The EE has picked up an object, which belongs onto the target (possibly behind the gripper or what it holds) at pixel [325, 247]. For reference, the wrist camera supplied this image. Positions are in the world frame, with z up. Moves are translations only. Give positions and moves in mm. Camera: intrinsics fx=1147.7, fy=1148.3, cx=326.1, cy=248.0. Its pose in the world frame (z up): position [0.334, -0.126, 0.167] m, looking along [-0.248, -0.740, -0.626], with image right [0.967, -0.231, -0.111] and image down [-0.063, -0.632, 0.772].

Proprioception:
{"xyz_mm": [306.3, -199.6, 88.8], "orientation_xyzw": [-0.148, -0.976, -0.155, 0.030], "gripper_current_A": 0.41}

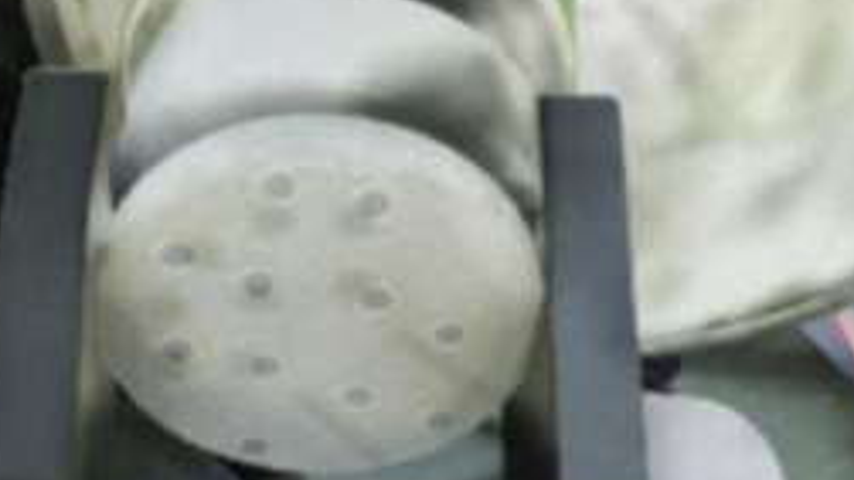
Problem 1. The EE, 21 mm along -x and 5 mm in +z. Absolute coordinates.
[285.3, -199.6, 93.8]
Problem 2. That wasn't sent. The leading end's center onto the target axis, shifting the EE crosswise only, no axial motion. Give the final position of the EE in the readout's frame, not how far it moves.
[306.5, -199.2, 88.8]
